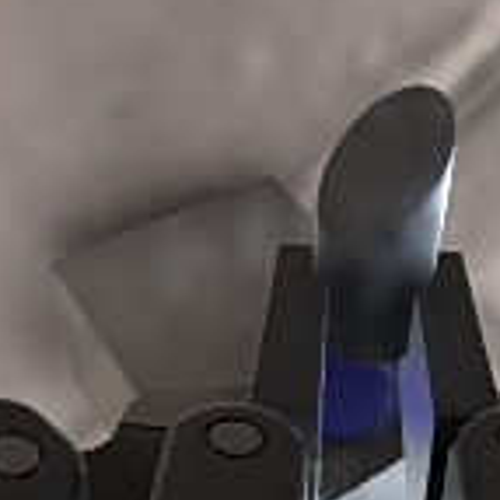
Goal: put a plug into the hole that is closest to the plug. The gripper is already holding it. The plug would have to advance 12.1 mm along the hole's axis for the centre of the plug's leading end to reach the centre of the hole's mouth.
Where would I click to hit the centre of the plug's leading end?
(366, 331)

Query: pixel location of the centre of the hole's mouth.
(336, 392)

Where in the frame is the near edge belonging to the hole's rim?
(331, 437)

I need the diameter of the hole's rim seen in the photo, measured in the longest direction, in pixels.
112

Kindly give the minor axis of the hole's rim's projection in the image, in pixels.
87

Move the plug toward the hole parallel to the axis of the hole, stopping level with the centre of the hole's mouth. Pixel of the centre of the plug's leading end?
(360, 384)

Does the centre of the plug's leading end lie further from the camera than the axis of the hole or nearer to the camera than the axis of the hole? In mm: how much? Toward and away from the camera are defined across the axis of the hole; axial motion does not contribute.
1.7 mm further

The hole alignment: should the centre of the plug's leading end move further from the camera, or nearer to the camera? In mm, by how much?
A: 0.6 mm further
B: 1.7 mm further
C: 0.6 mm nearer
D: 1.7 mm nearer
D
